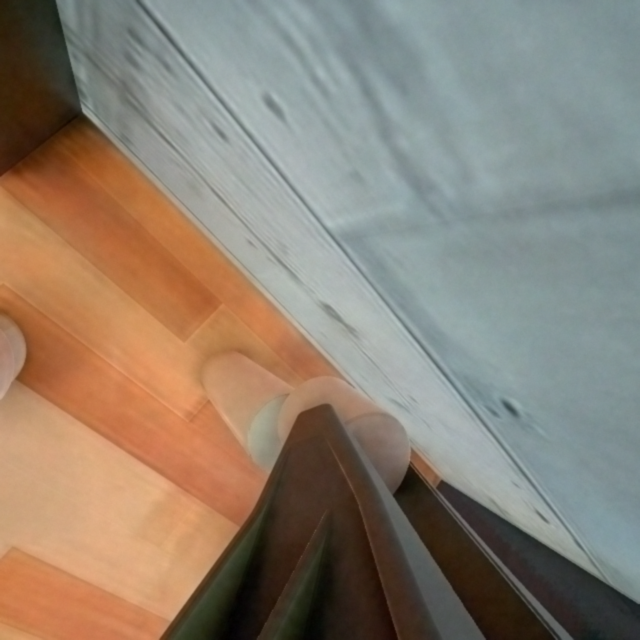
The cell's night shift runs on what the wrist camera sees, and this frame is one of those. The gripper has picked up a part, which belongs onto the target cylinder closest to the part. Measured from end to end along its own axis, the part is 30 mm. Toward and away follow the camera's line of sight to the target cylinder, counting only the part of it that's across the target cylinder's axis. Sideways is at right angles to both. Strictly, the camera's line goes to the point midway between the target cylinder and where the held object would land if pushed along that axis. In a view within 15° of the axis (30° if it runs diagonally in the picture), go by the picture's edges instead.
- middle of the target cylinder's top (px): x=287, y=434
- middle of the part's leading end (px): x=320, y=418
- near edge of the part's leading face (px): x=290, y=393
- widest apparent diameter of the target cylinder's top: 87 px
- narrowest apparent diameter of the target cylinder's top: 72 px
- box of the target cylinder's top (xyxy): [247, 393, 324, 475]
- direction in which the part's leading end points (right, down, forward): [-0.39, -0.18, 0.90]
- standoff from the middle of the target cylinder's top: 15.1 mm
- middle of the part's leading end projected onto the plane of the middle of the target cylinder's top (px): x=301, y=405
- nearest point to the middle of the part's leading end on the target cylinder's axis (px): x=305, y=451

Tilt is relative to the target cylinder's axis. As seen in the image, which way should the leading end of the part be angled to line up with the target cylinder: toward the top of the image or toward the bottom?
bottom

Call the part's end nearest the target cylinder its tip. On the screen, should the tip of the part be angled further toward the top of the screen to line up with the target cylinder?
No
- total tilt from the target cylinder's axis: 5.8 degrees
